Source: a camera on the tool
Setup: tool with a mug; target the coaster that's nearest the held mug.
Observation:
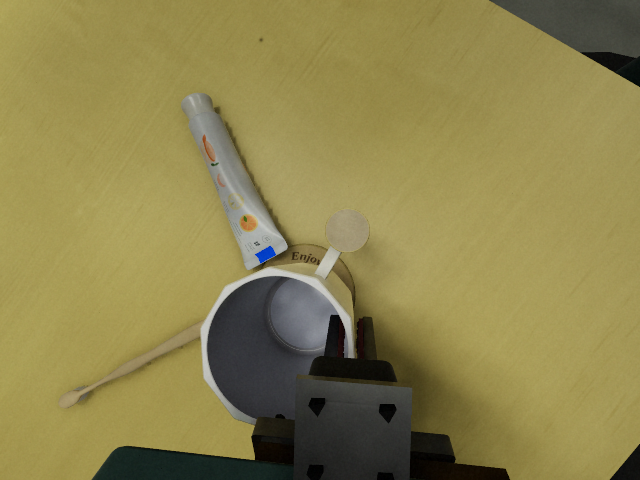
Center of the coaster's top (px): [303, 294]
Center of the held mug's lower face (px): [306, 310]
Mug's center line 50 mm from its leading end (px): [295, 323]
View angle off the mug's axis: 14 deg
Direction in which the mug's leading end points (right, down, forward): [0.11, 0.06, 0.99]
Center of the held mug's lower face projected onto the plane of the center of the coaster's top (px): [310, 305]

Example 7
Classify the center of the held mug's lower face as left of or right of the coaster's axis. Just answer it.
Right

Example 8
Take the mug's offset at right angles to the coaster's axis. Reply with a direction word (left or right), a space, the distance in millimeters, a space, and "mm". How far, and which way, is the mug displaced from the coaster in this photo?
right 7 mm

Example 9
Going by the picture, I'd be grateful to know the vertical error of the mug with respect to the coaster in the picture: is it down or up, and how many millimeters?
Down, 10 mm

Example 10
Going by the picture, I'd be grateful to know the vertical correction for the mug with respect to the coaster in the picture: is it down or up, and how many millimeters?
Up, 10 mm
